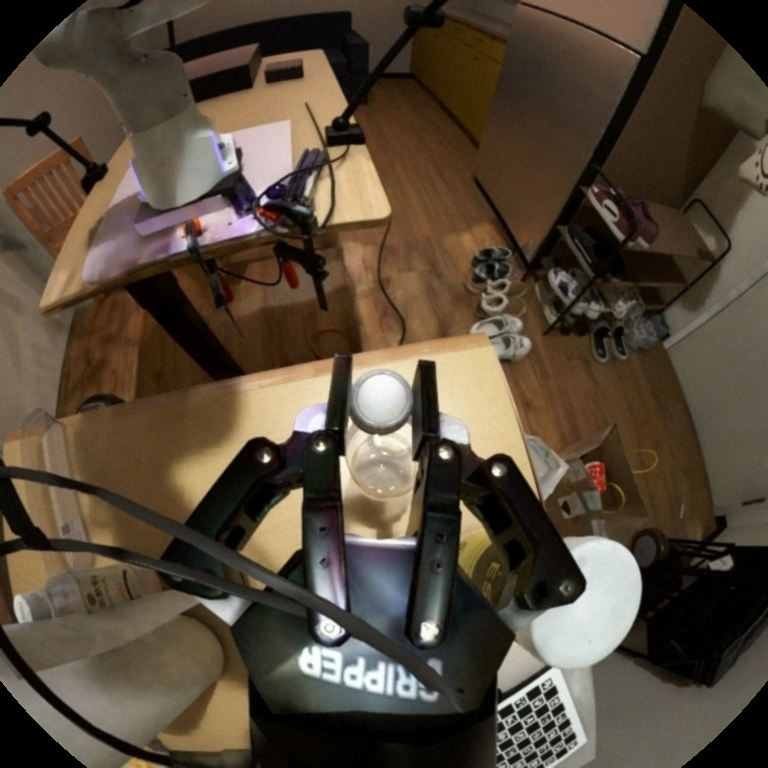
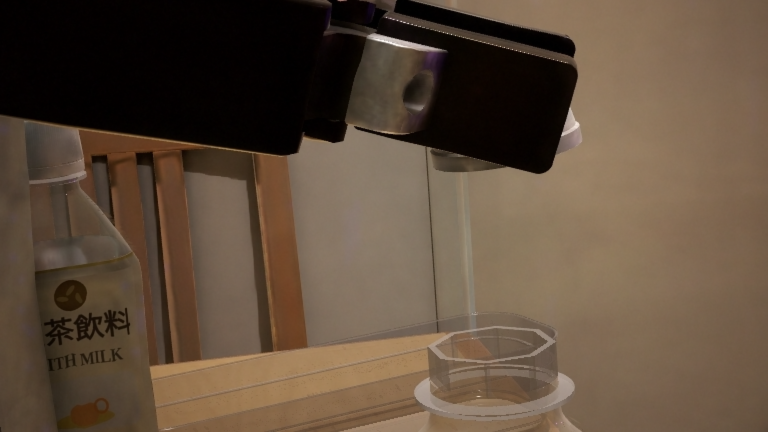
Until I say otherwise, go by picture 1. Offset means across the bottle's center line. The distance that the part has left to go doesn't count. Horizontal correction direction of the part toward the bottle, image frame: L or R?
R

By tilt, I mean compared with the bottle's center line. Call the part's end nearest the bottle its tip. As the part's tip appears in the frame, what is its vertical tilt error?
Tip tilted up

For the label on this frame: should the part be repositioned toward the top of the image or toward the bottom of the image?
Bottom
